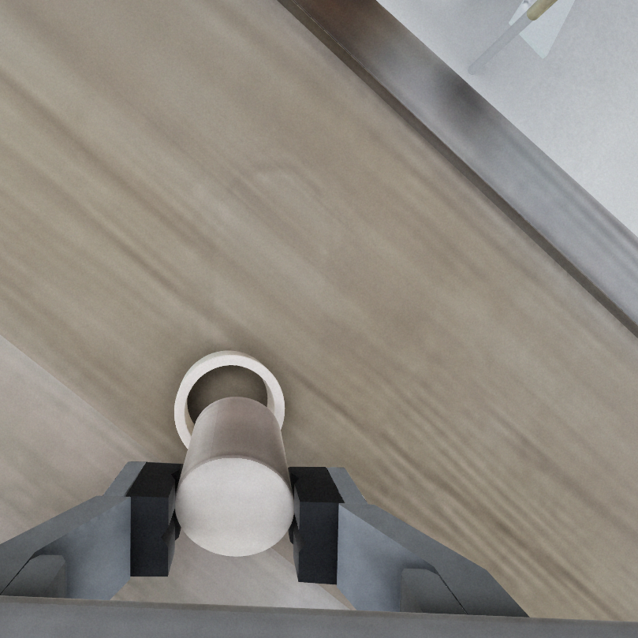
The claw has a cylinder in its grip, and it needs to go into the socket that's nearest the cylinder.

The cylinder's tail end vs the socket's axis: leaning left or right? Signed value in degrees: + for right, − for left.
-10
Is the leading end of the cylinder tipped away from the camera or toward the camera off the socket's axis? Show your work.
Leading end at (237, 435)
20 mm back along its center line: (235, 481)
If it were straight, that would be at (244, 464)
The difference has a component of 14.7 px away from the camera
At about 3.71 px/mm, that's 14.7 / 3.71 = 4.0 mm
Its tail end leans asin(4.0 / 20) = 12° that way, so its leading end points toward the camera
Answer: Toward
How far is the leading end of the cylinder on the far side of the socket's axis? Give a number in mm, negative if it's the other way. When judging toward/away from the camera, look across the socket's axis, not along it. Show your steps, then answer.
Leading end at (237, 435), socket at (230, 411)
Gap along the axis ≈ 8.1 mm
Pushed straight in, it lands at (234, 426)
Its miss has a component of 15.8 px away from the camera
Scale that way ≈ 2.76 px/mm
Offset = 15.8 / 2.76 = 5.7 mm
Answer: 5.7
